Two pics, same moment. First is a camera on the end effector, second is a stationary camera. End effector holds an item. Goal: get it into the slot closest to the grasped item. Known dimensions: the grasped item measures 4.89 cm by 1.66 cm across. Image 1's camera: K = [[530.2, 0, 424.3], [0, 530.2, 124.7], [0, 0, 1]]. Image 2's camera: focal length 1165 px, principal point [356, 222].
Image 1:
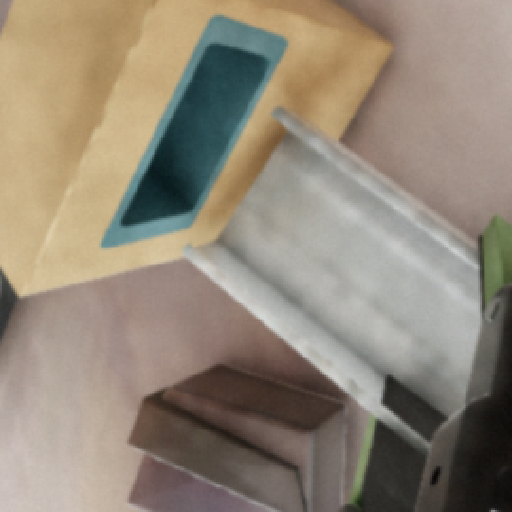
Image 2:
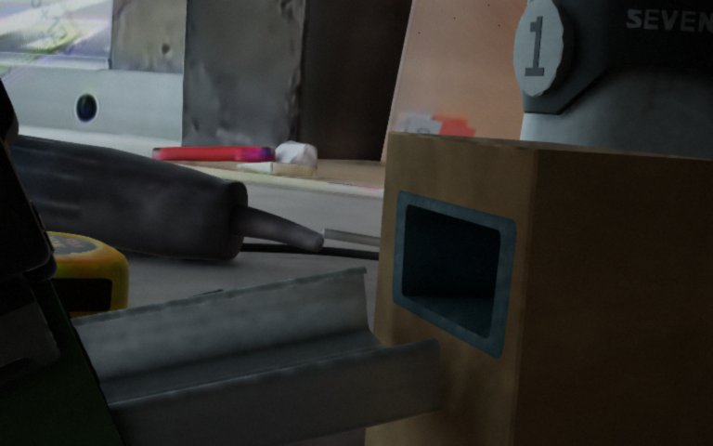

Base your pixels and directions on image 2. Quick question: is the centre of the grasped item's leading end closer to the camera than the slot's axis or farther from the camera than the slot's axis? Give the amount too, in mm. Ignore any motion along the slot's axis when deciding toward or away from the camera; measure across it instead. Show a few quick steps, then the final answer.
Image 2: leading end at [399, 334], slot at [444, 266]
Image 1: leading end at [243, 178], slot at [198, 139]
Let g be the gap along the axis, d the offset away from image 2's camera, and s the offset downward in image 2
s ≈ 15.0 mm
In image 2 it looks 9.5 mm out along the axis: 0.93 g + 0.37 d - 0.01 s = 9.5
In image 1 it looks 1.1 mm across the axis (right is positive): -0.72 d + 0.69 s = 1.1
Solving: g = 5.3 mm, d = 12.8 mm
=> farther, 12.8 mm
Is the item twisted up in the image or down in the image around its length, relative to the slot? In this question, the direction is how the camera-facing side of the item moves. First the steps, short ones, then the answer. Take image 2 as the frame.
Across its leading end, its midline runs from [397, 299] to [401, 368]
Matched to the slot, that would run from [395, 298] to [403, 371]
So it's rolled about 10° down in the image
=> down
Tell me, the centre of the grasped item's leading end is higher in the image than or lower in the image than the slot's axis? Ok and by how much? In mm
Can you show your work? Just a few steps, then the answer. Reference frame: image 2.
Leading end at [399, 334], slot at [444, 266]
Gap along the axis ≈ 5.2 mm
Pushed straight in, it lands at [421, 335]
Its miss has a component of 69.5 px down in the image
Scale that way ≈ 4.64 px/mm
Offset = 69.5 / 4.64 = 15.0 mm
=> lower, 15.0 mm
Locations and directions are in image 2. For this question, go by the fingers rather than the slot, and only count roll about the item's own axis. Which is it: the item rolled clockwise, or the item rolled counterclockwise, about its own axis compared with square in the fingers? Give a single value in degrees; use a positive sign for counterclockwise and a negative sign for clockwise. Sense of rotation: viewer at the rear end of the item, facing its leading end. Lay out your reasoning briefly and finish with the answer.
Across its leading end, its midline runs from [397, 299] to [401, 368]
Square in the fingers, that would run from [395, 297] to [404, 371]
So it's rolled about 11° clockwise
=> -11
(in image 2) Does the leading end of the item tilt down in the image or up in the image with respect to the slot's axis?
up
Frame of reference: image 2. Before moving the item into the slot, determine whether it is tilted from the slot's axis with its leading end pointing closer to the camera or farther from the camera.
closer
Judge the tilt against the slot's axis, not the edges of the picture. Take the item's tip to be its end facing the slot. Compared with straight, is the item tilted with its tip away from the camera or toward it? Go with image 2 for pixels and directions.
It's tilted with its tip toward the camera.
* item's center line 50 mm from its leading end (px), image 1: [383, 288]
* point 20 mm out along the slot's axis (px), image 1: [246, 187]
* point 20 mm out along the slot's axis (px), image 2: [354, 263]
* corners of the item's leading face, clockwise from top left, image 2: [362, 264], [439, 342], [443, 417], [366, 328]
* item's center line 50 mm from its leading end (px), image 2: [174, 379]
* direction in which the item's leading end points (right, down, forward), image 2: [0.95, -0.16, 0.28]
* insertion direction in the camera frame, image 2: [0.95, 0.04, 0.30]
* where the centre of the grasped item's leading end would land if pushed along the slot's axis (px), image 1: [232, 167]
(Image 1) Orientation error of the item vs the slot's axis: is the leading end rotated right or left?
left
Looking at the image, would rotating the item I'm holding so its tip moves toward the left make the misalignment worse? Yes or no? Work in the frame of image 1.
Yes
